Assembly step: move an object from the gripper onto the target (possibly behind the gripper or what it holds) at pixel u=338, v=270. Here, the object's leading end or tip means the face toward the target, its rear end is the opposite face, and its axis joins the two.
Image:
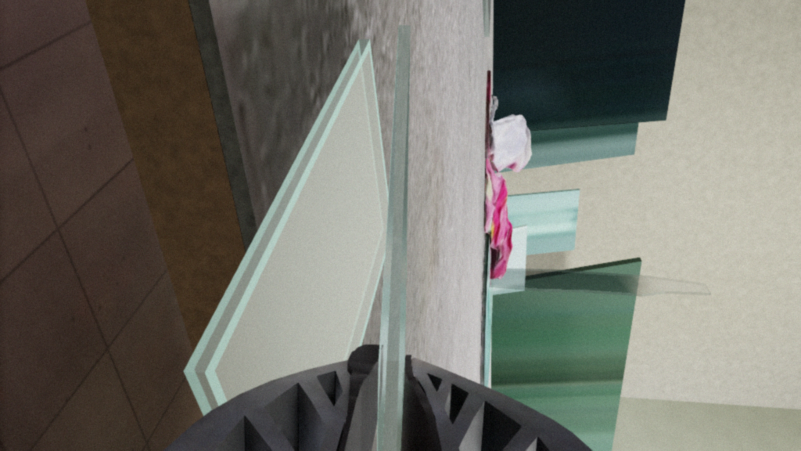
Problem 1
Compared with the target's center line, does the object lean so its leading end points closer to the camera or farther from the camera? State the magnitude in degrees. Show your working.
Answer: If it were straight, the object would be seen about 79° from end-on
It's seen about 89° from end-on
Its rear end leans 89 - 79 = 10° farther from the camera, so its leading end points closer to the camera
So: 10° closer

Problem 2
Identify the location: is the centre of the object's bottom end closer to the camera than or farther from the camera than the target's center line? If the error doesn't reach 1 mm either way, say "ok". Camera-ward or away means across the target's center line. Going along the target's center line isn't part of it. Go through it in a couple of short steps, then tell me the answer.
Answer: Leading end at x=388, y=271, target at x=338, y=270
Gap along the axis ≈ 17.6 mm
Pushed straight on, it lands at x=328, y=268
Its miss has a component of 10.6 px closer to the camera
Scale that way ≈ 0.9 px/mm
Offset = 10.6 / 0.9 = 11.8 mm
So: Closer

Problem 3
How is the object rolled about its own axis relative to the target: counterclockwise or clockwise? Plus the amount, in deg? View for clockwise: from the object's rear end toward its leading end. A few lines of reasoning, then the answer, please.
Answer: Across its leading end, its midline runs from x=385, y=379 to x=392, y=128
Matched to the target, that would run from x=386, y=374 to x=392, y=132
So it's rolled about 3° clockwise
So: 3° clockwise
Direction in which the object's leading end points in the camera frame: [-1.00, -0.03, 0.00]
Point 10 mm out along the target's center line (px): x=371, y=272
